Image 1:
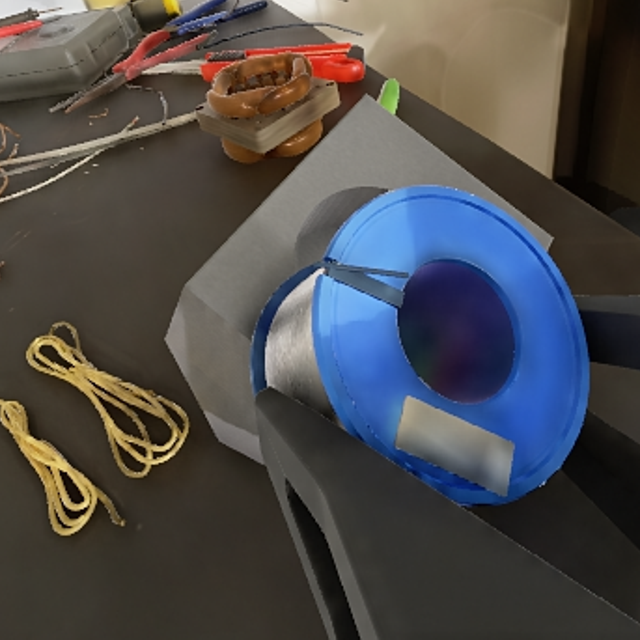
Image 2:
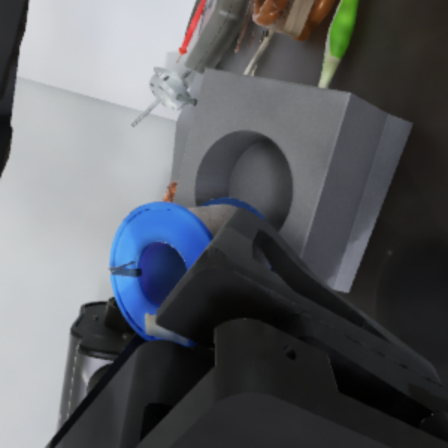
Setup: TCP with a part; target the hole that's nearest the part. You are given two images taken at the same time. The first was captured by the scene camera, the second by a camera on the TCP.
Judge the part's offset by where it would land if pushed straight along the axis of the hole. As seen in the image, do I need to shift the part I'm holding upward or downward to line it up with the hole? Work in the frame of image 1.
upward
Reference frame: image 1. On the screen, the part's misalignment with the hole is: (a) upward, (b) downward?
(b) downward
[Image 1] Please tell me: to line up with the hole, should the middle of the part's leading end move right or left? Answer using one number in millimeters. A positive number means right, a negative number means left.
+11
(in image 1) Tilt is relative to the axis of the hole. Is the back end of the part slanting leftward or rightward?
It slants rightward.
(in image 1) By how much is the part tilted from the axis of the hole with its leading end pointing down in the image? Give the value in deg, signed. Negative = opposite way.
-5.3
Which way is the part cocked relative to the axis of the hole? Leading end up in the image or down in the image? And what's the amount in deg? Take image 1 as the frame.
up, 5.3 degrees
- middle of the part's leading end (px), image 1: (354, 364)
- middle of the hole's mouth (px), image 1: (387, 271)
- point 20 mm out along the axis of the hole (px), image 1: (426, 238)
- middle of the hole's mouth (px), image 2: (239, 189)
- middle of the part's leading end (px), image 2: (228, 254)
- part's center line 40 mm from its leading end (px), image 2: (163, 274)
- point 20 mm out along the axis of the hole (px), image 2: (209, 188)
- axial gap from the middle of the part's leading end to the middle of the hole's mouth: 3 mm
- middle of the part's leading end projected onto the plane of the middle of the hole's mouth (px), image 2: (232, 254)
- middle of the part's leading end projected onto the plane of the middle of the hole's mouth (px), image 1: (349, 367)
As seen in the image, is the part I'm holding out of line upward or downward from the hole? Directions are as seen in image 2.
downward
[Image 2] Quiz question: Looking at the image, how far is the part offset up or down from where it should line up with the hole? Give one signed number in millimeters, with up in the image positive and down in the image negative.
-26 mm
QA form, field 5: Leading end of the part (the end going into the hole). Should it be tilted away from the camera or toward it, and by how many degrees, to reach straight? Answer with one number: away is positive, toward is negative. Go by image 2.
-3.4°
